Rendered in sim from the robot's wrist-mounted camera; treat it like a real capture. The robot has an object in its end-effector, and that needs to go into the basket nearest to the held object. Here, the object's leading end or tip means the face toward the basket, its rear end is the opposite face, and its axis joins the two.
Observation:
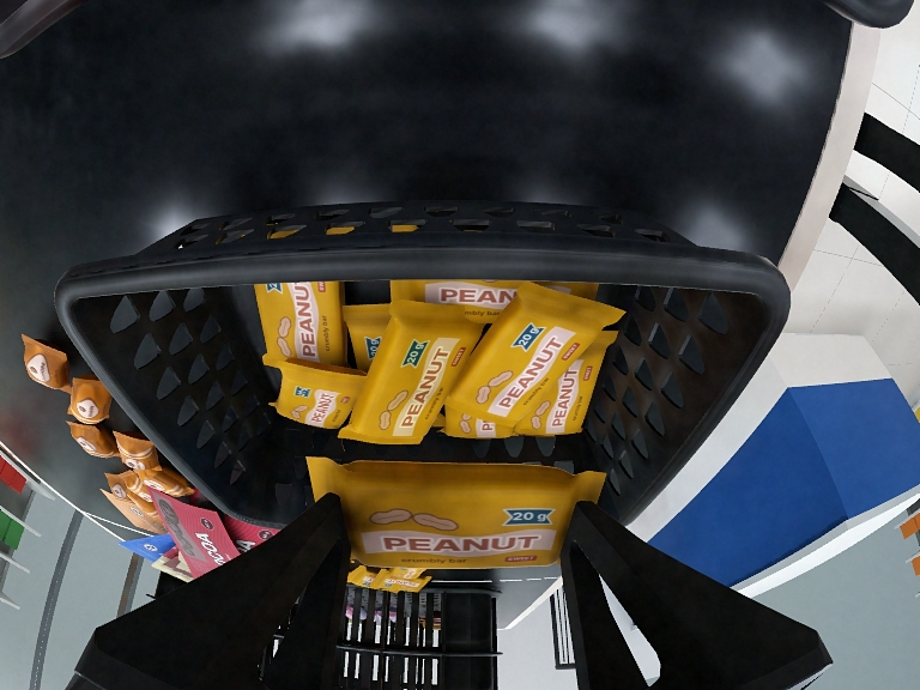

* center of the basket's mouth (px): (401, 470)
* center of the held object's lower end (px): (457, 504)
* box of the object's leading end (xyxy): [351, 456, 563, 538]
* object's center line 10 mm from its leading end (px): (457, 532)
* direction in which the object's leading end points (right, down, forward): [0.00, -0.41, 0.91]
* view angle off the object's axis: 47 deg
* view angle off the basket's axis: 63 deg
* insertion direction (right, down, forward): [0.00, -0.70, 0.71]
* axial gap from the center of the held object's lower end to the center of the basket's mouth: 15.7 mm
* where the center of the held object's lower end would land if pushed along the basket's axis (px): (457, 454)

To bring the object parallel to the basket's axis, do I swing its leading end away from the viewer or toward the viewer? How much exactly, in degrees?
20 deg toward

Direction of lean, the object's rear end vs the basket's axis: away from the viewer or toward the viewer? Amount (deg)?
20 deg toward

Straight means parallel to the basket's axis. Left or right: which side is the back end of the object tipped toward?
Left

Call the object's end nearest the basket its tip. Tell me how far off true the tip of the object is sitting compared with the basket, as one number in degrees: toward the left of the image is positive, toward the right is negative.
-2°

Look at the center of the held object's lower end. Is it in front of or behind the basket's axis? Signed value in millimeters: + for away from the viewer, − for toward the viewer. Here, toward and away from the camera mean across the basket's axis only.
-11.9
